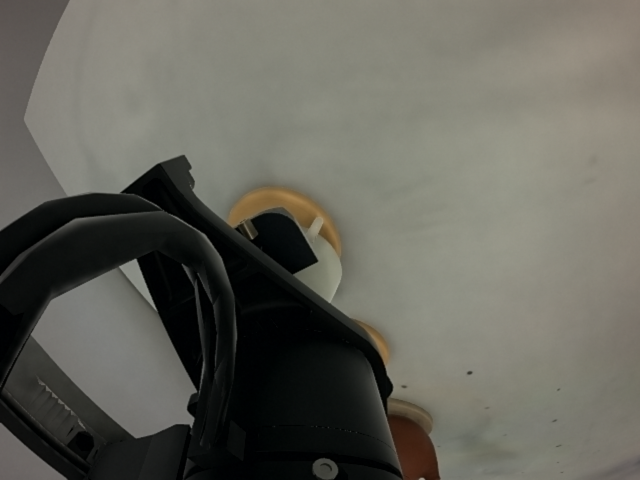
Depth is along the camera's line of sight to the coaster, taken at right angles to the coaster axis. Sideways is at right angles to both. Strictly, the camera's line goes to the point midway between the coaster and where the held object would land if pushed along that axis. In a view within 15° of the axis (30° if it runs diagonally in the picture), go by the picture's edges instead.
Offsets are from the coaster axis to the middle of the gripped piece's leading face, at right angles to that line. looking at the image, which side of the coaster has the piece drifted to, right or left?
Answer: right

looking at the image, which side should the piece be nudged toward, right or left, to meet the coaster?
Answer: left

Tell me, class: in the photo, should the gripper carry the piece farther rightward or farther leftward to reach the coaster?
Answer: It should carry it farther leftward.

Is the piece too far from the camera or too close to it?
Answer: Too far from the camera, by 1 mm.

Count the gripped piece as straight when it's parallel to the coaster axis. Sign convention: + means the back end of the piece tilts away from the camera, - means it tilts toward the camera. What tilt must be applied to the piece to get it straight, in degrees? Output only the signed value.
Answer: +2
